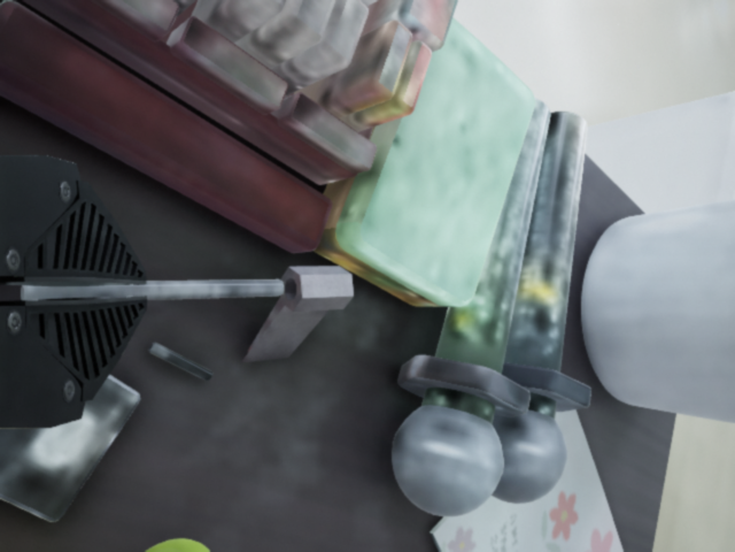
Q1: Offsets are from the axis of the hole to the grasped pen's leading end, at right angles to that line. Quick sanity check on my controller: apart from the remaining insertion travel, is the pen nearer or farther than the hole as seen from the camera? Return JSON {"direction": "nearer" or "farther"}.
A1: {"direction": "nearer"}
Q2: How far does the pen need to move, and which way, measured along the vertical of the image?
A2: 0.7 mm toward the bottom
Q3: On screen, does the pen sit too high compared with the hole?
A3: Yes
